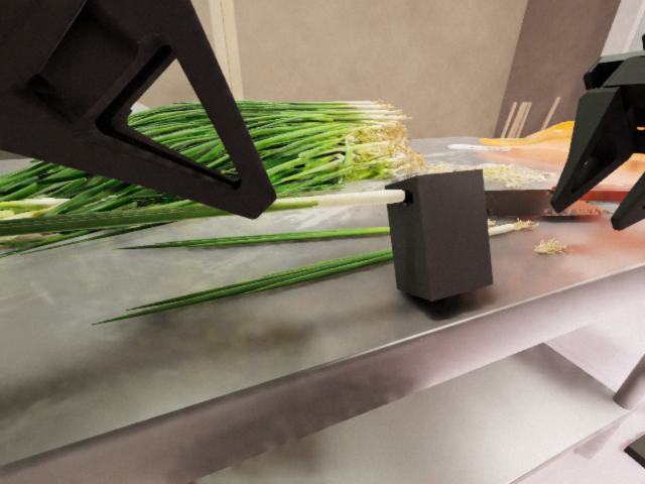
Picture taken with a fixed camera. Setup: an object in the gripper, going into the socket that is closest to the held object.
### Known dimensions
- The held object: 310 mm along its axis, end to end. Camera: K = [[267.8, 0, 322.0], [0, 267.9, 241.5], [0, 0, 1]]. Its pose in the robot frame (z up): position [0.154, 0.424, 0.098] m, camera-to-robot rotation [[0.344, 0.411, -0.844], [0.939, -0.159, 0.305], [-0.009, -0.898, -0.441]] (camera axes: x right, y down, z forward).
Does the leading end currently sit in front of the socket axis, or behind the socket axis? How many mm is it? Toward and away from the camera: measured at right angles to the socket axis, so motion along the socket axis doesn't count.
in front, 1 mm
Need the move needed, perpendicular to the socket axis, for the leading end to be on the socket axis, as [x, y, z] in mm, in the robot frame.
[-0.3, 0.0, -2.0]
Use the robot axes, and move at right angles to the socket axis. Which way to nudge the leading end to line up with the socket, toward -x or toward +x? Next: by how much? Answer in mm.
0 mm
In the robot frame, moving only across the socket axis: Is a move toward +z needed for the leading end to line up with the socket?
no
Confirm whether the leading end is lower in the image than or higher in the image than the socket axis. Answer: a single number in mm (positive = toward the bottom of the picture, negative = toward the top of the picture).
-2
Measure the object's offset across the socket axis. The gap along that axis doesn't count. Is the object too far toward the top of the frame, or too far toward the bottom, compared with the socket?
Too far toward the top
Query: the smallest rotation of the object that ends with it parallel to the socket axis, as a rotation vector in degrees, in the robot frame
[1, 0, 4]
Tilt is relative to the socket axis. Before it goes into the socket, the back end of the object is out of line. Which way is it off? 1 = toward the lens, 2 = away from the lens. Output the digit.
2
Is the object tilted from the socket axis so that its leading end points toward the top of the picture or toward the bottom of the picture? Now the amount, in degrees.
down, 2 degrees
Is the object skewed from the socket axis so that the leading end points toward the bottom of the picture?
yes
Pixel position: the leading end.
(404, 195)
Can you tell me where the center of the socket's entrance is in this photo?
(407, 198)
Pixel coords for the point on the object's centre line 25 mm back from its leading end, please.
(358, 199)
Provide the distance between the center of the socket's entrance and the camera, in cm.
14.7 cm
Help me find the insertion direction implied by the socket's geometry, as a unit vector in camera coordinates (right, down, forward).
[0.94, -0.16, 0.31]
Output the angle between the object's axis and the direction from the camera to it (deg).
58 degrees
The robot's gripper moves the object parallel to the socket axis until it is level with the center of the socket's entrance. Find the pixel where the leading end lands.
(408, 194)
